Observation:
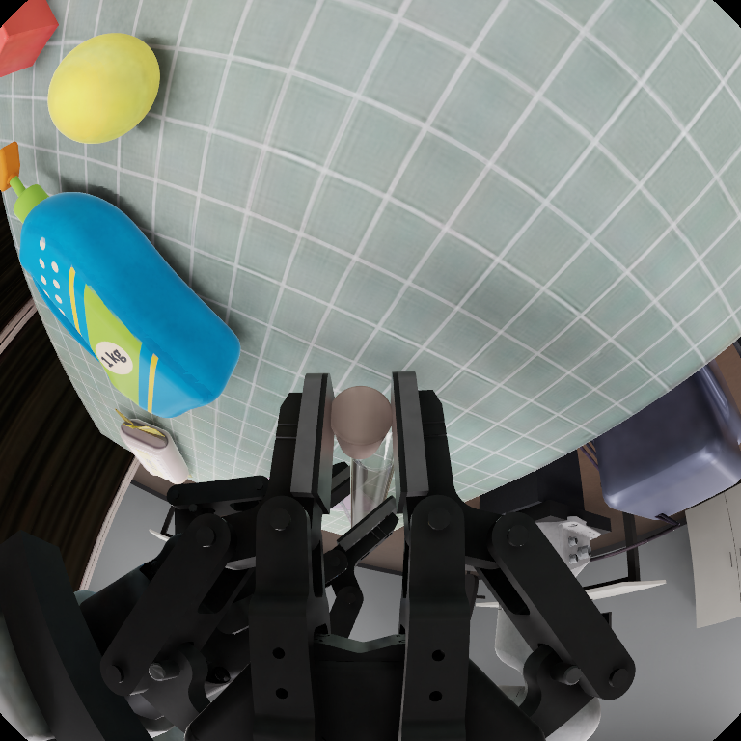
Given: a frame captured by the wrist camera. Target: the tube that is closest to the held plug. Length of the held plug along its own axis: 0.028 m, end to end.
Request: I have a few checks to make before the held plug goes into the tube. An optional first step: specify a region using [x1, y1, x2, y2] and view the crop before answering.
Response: [310, 360, 430, 480]
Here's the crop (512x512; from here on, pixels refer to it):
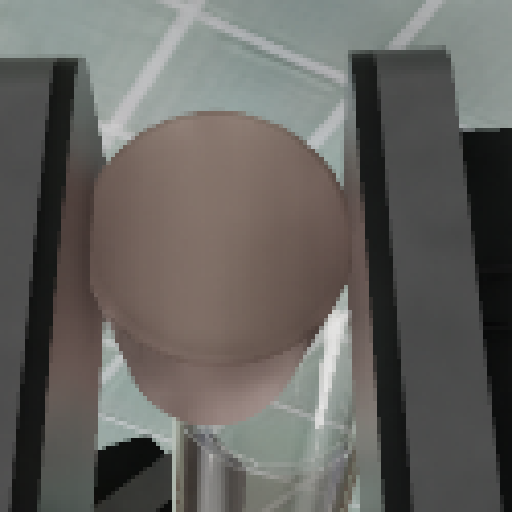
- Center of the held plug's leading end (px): (211, 343)
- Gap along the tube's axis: 4.5 mm
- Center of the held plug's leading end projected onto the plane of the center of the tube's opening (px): (210, 366)
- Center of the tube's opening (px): (276, 376)
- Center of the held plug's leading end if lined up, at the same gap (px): (279, 353)
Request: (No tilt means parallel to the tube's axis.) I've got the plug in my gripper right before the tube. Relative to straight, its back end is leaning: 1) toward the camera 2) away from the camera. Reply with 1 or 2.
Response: 1
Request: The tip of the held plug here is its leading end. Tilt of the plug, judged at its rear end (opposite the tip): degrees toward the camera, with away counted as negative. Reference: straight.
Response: 11°
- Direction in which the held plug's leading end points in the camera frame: [-0.05, 0.47, 0.88]
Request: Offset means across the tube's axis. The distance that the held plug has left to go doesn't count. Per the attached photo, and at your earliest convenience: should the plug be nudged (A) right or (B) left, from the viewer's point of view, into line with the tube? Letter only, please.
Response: A
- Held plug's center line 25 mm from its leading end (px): (217, 244)
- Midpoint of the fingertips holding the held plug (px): (220, 205)
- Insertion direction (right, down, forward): [-0.05, 0.64, 0.77]
